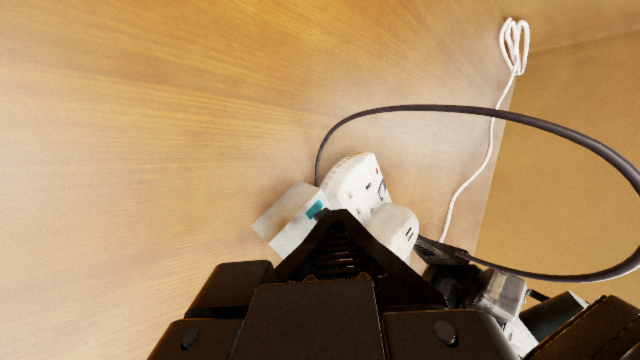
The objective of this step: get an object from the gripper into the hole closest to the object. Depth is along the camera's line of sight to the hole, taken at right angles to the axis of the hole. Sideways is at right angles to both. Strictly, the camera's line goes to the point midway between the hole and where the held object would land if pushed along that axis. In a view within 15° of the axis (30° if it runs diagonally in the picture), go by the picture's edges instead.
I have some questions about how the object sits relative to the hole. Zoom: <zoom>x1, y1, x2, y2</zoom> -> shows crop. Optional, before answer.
<zoom>270, 160, 370, 260</zoom>
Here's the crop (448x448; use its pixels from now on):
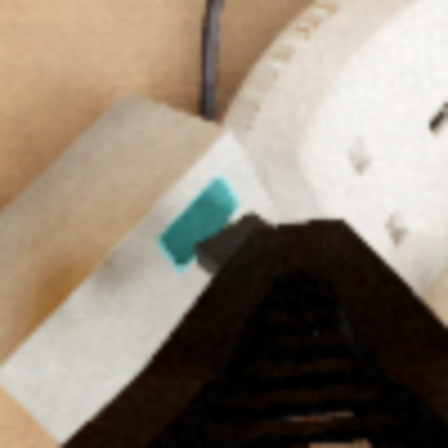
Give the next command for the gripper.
Tilt the object's back end 6° toward the top of the picture, pivoting on its leading end. Turn it 16° anticlockwise, as seen from its back end. Move the object 0.6 mm toward the top of the picture and 2.1 mm nearer to the camera. Then push it straight in.
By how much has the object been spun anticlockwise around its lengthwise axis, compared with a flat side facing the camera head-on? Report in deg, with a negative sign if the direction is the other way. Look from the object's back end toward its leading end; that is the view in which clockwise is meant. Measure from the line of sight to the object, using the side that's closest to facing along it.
-32
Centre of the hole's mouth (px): (200, 222)
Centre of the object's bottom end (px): (225, 238)
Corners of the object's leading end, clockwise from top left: (192, 246), (251, 210), (256, 231), (198, 267)
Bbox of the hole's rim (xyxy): [158, 174, 239, 270]
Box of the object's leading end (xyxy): [192, 210, 256, 267]
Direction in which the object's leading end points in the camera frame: [-0.58, -0.27, 0.77]
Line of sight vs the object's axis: 44°
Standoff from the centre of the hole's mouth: 4.9 mm
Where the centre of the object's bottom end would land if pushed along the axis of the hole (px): (206, 229)
